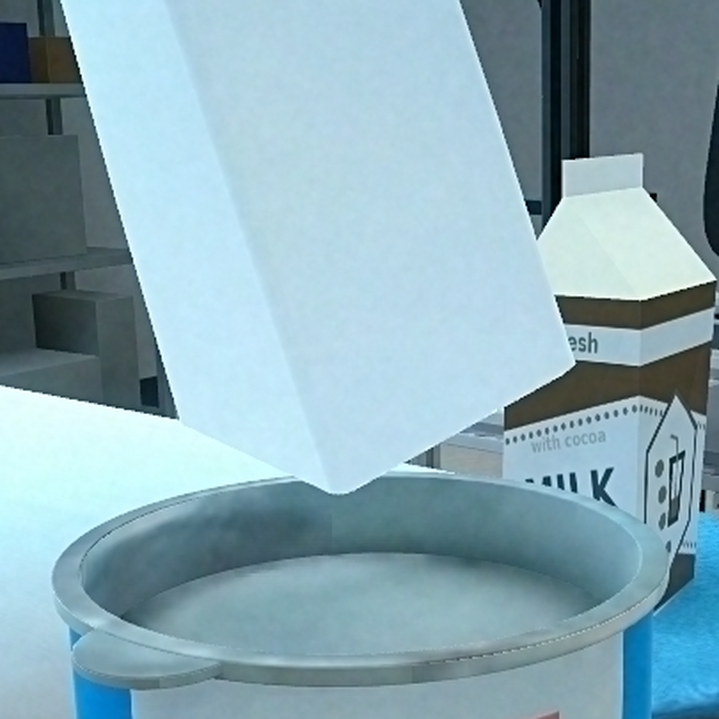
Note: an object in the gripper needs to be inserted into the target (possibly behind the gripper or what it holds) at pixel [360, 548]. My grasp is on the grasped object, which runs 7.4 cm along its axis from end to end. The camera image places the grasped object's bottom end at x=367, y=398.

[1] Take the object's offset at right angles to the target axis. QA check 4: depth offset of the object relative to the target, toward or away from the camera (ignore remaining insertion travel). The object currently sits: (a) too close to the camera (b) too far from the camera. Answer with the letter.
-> b
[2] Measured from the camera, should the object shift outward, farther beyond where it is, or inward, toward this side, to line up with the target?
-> Inward
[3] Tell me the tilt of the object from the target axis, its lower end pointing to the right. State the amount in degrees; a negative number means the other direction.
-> 14
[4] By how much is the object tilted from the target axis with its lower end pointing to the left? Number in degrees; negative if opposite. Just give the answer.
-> -14
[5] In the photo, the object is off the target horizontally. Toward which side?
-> The right side
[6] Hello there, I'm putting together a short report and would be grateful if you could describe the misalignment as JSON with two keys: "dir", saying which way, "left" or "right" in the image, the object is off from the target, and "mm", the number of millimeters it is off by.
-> {"dir": "right", "mm": 1.4}
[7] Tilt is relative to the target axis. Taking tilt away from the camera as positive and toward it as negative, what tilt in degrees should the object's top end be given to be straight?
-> +13°
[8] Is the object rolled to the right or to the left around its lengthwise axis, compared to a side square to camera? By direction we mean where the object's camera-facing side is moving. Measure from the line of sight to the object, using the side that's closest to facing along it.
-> right
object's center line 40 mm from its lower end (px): x=262, y=54
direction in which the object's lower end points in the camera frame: [0.27, 0.87, 0.43]
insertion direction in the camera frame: [0.03, 0.97, 0.22]
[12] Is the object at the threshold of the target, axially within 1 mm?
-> no
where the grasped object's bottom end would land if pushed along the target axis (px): x=371, y=524
